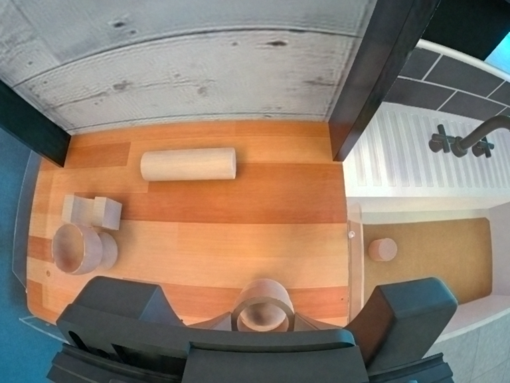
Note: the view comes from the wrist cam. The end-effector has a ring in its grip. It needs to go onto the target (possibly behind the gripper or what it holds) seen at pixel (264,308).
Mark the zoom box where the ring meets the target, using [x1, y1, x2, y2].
[220, 270, 320, 370]
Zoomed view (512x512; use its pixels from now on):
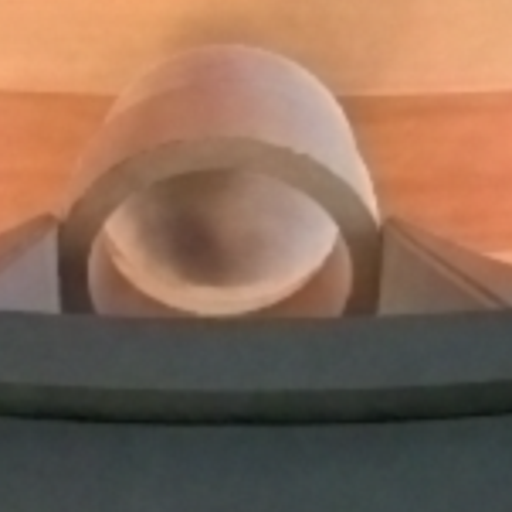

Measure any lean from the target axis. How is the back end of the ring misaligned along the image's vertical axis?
Tilted down

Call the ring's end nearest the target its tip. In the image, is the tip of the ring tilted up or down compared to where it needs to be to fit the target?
up

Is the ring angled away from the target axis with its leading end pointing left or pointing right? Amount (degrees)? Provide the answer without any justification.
0°

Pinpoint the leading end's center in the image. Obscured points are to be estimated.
(219, 218)

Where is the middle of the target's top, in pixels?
(225, 200)

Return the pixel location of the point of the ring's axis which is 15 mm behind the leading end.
(219, 278)

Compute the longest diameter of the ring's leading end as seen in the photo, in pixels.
308 px

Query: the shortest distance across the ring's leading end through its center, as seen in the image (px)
256 px

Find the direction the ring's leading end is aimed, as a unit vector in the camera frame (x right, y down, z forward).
[0.03, -0.05, 1.00]

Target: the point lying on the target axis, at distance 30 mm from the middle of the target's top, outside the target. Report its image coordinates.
(225, 254)

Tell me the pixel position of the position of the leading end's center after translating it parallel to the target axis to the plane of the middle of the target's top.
(219, 204)

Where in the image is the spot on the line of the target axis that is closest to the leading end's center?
(225, 213)
